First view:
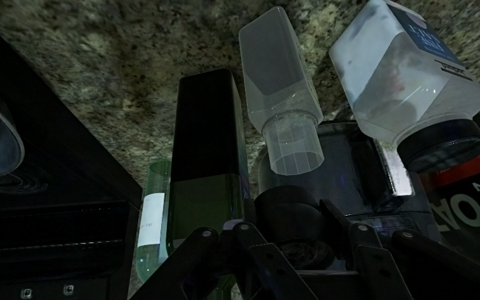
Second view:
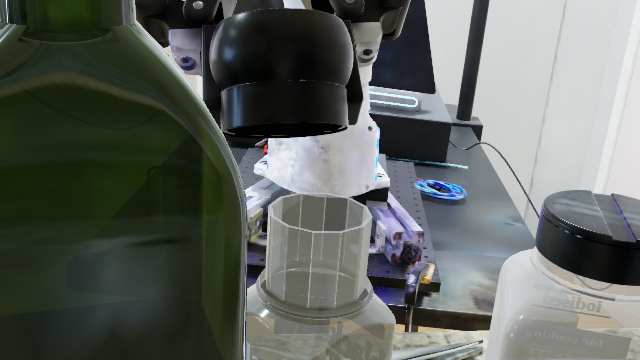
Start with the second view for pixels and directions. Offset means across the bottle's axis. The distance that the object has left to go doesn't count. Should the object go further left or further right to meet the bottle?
right

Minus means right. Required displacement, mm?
-15 mm

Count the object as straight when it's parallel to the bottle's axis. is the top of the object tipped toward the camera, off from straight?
no

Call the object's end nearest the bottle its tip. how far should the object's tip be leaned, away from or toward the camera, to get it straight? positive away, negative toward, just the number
+23°

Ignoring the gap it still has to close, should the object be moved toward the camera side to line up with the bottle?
No

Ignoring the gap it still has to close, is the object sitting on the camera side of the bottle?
Yes

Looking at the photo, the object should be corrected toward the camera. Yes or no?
No

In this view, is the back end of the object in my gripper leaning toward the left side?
Yes

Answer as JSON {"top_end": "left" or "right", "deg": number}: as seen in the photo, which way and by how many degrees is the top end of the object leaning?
{"top_end": "left", "deg": 6}
